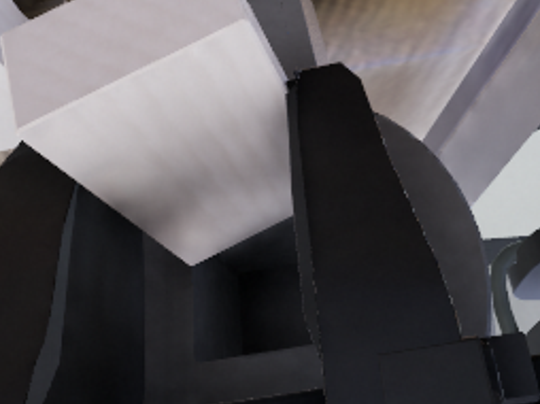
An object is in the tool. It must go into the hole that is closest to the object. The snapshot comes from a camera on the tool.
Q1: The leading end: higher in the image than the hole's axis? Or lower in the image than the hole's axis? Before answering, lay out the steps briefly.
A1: Leading end at (252, 190), hole at (290, 278)
Gap along the axis ≈ 2.0 mm
Pushed straight in, it lands at (255, 194)
Its miss has a component of 86.7 px up in the image
Scale that way ≈ 6.06 px/mm
Offset = 86.7 / 6.06 = 14.3 mm
Final answer: higher
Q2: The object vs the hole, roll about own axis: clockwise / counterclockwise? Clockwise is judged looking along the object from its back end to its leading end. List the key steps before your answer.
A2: Across its leading end, its midline runs from (178, 227) to (325, 154)
Matched to the hole, that would run from (175, 205) to (331, 176)
So it's rolled about 16° counterclockwise
Final answer: counterclockwise
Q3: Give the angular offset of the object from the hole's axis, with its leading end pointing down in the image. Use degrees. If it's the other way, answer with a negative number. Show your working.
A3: Leading end at (252, 190)
50 mm back along its center line: (150, 64)
If it were straight, that would be at (148, 67)
The difference has a component of 2.1 px up in the image
At about 7.19 px/mm, that's 2.1 / 7.19 = 0.3 mm
Its back end leans asin(0.3 / 50) = 0° that way
Final answer: 0
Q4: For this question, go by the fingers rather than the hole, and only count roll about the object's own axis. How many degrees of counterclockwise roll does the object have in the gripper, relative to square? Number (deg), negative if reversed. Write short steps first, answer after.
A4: Across its leading end, its midline runs from (178, 227) to (325, 154)
Square in the fingers, that would run from (175, 205) to (331, 176)
So it's rolled about 16° counterclockwise
Final answer: 16
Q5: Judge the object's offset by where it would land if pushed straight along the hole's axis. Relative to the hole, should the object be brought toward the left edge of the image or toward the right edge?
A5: It should be brought toward the right edge.
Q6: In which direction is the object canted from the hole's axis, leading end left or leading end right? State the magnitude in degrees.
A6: 0°
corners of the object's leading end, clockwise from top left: (167, 190), (309, 119), (342, 191), (190, 268)
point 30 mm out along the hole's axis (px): (240, 229)
